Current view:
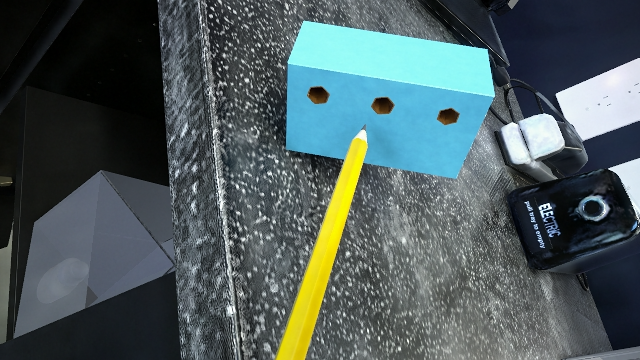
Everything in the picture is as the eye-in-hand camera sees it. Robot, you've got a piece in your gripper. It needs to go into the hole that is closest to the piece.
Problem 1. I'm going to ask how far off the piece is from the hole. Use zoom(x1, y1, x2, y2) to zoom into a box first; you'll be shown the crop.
zoom(290, 70, 400, 180)
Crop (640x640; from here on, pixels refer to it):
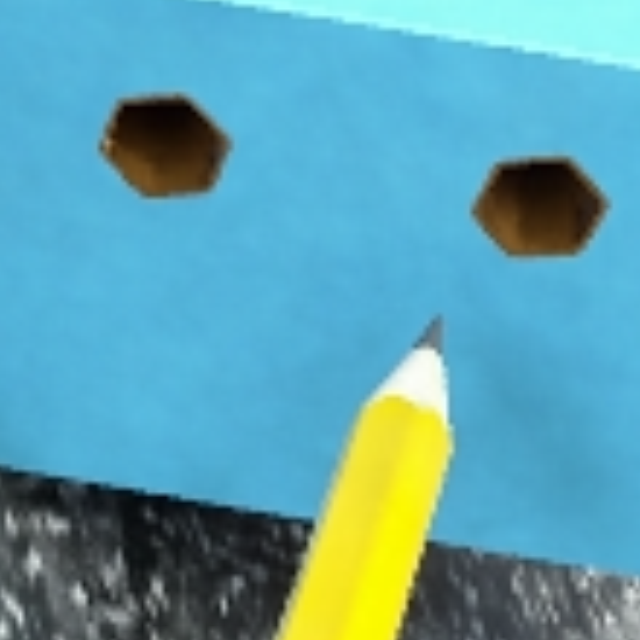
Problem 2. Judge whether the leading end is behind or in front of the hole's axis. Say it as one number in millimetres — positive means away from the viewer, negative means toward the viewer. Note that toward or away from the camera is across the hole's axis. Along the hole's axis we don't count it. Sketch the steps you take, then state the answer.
Leading end at (438, 319), hole at (539, 208)
Gap along the axis ≈ 6.5 mm
Pushed straight in, it lands at (447, 261)
Its miss has a component of 63.3 px away from the viewer
Scale that way ≈ 11.02 px/mm
Offset = 63.3 / 11.02 = 5.7 mm
Answer: +5.7
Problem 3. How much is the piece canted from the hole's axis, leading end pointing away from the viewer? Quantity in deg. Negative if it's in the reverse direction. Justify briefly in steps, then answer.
If it were straight, the piece would be seen about 41° from end-on
It's seen about 34° from end-on
Its back end leans 41 - 34 = 7° toward the viewer, so its leading end points away from the viewer
Answer: +7
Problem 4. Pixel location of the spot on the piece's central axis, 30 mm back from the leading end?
(355, 575)
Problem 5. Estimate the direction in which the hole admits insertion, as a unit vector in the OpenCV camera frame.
[0.17, -0.73, 0.66]
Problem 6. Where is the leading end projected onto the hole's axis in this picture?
(532, 266)
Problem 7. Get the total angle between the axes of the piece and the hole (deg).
9 degrees
